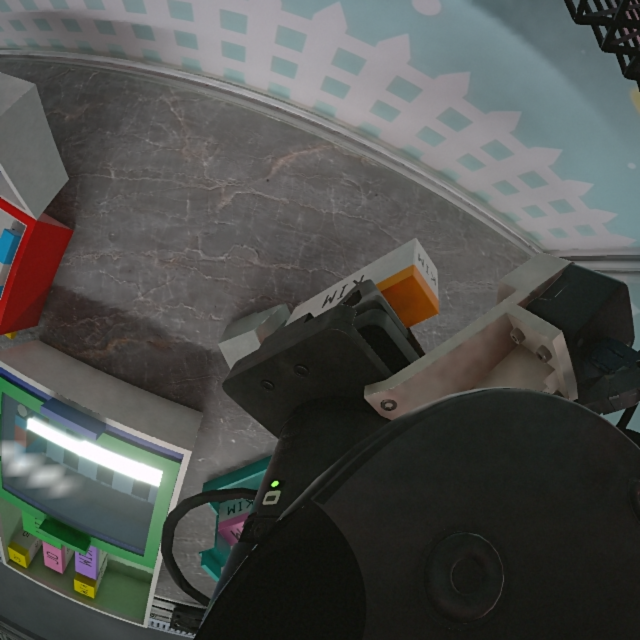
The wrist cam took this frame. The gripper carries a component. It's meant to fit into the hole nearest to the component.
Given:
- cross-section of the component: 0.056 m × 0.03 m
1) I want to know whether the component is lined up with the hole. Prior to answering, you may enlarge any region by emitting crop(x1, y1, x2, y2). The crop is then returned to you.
crop(170, 170, 430, 430)
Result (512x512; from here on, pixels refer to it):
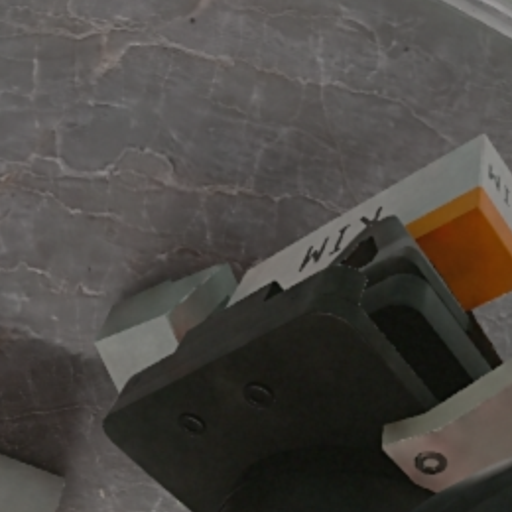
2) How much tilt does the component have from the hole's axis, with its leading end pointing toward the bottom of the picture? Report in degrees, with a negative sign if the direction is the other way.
5
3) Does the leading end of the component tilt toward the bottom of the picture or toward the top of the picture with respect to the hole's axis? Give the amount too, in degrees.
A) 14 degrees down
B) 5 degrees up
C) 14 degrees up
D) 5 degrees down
D
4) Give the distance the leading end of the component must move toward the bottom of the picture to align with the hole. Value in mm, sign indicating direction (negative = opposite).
2.8
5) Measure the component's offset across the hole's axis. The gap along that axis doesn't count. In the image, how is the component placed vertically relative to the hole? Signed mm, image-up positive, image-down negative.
+2.8 mm
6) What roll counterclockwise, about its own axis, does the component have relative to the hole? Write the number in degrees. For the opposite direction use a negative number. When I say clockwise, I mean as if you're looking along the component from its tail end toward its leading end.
15
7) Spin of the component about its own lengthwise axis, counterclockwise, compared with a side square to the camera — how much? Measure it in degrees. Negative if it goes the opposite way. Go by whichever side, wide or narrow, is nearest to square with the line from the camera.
24
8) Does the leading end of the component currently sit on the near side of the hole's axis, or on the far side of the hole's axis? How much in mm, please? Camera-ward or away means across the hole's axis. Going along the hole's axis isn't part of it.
Unclear from this view: somewhere between 6.0 mm to the near side and 4.0 mm to the far side. A closer look or another angle would help.
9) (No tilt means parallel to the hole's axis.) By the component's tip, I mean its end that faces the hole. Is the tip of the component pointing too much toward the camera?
No
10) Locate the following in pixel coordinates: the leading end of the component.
[247, 334]
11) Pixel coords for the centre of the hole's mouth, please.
[228, 348]
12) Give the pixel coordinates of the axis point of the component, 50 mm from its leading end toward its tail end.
[341, 286]
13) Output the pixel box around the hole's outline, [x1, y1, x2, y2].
[190, 293, 258, 414]
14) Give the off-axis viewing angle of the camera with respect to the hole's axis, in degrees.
70 degrees
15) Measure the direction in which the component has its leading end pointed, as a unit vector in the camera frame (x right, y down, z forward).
[-0.73, 0.39, 0.56]
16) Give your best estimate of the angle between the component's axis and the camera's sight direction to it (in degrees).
51 degrees
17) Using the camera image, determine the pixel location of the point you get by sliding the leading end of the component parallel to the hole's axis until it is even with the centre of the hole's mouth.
[223, 343]
